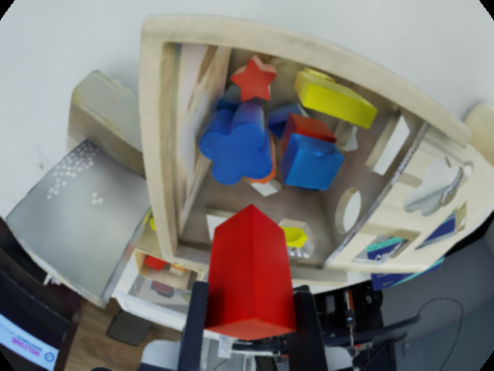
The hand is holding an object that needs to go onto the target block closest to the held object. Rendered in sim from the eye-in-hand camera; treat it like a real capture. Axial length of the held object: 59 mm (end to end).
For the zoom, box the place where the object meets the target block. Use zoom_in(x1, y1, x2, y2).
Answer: zoom_in(150, 91, 430, 371)
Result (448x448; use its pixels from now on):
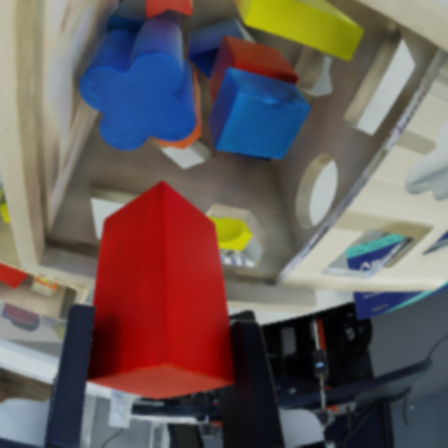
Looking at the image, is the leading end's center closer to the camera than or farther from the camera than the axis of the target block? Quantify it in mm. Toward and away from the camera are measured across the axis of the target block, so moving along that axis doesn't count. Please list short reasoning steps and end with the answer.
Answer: Leading end at (159, 220), target block at (176, 130)
Gap along the axis ≈ 67.3 mm
Pushed straight on, it lands at (170, 117)
Its miss has a component of 12.7 px closer to the camera
Scale that way ≈ 1.57 px/mm
Offset = 12.7 / 1.57 = 8.1 mm
=> closer, 8.1 mm
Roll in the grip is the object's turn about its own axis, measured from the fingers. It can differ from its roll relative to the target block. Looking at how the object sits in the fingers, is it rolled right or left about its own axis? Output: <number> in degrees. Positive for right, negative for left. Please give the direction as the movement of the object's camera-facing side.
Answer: 36
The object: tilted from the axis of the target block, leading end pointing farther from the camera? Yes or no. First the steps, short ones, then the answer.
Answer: If it were straight, the object would be seen about 52° from end-on
It's seen about 48° from end-on
Its rear end leans 52 - 48 = 4° closer to the camera, so its leading end points farther from the camera
=> yes
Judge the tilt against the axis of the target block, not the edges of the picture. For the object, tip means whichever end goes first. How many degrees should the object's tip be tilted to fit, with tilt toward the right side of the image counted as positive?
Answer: 4°
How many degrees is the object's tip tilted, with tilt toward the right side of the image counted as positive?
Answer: -4°
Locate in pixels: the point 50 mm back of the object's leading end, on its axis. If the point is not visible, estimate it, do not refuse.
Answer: (157, 354)
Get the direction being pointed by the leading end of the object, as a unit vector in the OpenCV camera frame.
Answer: [0.02, -0.58, 0.81]
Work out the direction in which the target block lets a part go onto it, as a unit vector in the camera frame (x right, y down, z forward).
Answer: [0.09, -0.63, 0.77]
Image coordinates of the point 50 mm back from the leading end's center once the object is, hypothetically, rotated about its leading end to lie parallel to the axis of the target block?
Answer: (144, 357)
